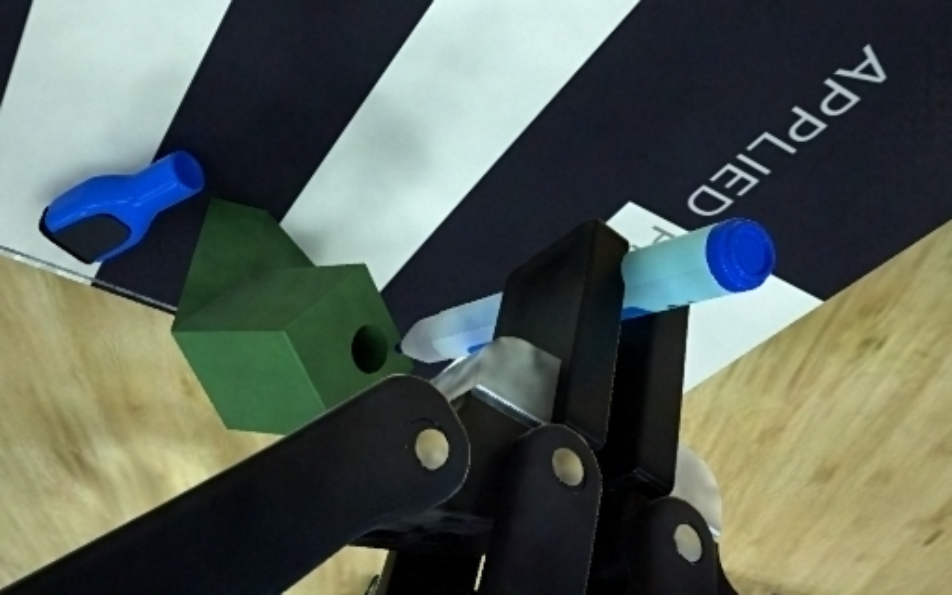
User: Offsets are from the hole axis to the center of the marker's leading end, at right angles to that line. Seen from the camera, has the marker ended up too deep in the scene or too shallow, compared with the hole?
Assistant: Too shallow
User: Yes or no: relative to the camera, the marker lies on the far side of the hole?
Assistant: No
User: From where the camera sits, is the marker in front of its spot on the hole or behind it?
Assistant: in front
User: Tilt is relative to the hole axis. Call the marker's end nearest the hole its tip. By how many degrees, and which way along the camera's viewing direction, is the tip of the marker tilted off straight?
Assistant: 17° away from the camera
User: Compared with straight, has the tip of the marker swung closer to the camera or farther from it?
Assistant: farther
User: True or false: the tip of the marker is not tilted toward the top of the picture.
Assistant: True
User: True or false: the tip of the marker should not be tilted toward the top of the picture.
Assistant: False
